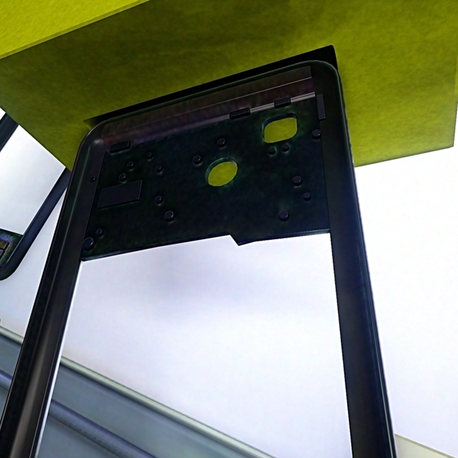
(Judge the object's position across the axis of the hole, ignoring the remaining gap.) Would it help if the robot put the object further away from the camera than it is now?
Yes
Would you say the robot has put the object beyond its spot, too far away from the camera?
No
